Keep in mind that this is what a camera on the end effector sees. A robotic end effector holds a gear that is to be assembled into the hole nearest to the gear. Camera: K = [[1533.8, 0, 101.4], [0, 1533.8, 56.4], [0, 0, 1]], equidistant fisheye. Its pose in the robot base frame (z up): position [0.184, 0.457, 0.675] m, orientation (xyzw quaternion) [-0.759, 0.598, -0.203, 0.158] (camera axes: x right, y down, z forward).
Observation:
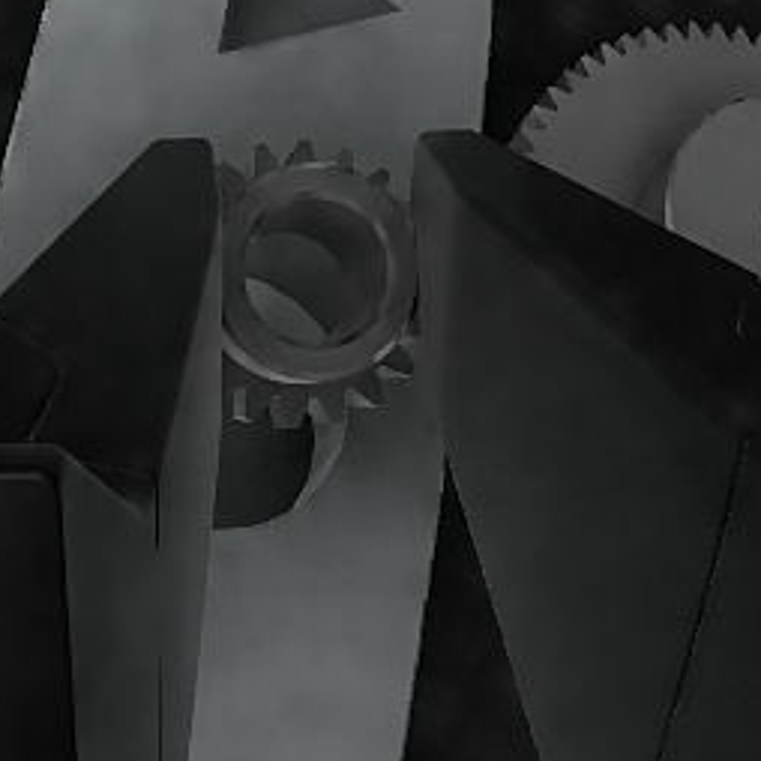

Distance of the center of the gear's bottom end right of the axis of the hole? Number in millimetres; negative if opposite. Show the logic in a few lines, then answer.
Bottom at [285, 293], hole at [217, 397]
Gap along the axis ≈ 10.2 mm
Pushed straight in, it lands at [259, 333]
Its miss has a component of 44.4 px right
Scale that way ≈ 11.01 px/mm
Offset = 44.4 / 11.01 = 4.0 mm
Answer: 4.0

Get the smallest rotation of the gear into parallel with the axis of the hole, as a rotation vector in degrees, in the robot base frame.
[4, 17, 0]

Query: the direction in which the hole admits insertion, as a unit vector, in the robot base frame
[0.00, 0.00, -1.00]

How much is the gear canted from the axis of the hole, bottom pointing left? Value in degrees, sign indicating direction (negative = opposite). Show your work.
Bottom at [285, 293]
20 mm back along its center line: [316, 270]
If it were straight, that would be at [347, 197]
The difference has a component of 32.7 px left
At about 13.45 px/mm, that's 32.7 / 13.45 = 2.4 mm
Its tail end leans asin(2.4 / 20) = 7° that way, so its bottom points right
Answer: -7

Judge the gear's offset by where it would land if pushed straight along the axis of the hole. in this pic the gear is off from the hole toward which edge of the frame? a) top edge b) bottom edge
a

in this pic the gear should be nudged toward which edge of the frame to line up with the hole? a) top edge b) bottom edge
b

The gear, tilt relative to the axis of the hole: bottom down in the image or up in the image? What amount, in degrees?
16 degrees up

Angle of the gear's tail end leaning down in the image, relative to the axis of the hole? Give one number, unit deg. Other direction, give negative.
16

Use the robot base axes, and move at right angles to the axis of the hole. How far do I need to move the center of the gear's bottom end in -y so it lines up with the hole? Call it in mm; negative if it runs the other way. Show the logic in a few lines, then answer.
Move right ≈ -4.0 mm, along [0.20, -0.98, 0.00]
Move down in the image ≈ 6.2 mm, along [-0.98, -0.20, 0.00]
y: -4.0 × -0.98 + 6.2 × -0.2 = 2.7 mm
Answer: -2.7

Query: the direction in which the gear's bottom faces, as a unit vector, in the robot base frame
[0.29, -0.06, -0.96]

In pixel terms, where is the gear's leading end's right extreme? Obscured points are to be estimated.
[416, 295]

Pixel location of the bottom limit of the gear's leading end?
[287, 427]

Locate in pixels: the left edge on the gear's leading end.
[151, 290]

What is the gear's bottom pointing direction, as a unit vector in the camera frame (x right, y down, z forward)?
[0.01, 0.23, 0.97]

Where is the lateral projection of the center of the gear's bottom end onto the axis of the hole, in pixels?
[240, 362]
